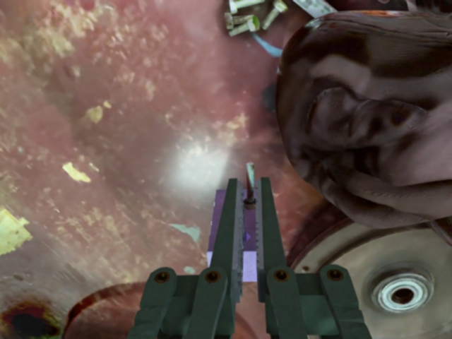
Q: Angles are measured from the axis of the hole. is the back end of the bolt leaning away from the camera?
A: yes

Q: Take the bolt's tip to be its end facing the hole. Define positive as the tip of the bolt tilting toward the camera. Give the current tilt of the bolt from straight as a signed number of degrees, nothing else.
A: 4

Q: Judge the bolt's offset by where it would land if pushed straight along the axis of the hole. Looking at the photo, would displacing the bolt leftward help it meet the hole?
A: Yes

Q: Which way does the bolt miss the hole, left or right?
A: right

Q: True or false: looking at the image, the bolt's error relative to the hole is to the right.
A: True

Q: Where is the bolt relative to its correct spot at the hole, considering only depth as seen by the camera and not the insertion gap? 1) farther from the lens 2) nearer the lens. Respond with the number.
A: 1

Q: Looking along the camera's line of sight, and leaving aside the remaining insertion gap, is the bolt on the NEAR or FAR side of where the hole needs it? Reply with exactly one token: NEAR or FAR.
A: FAR
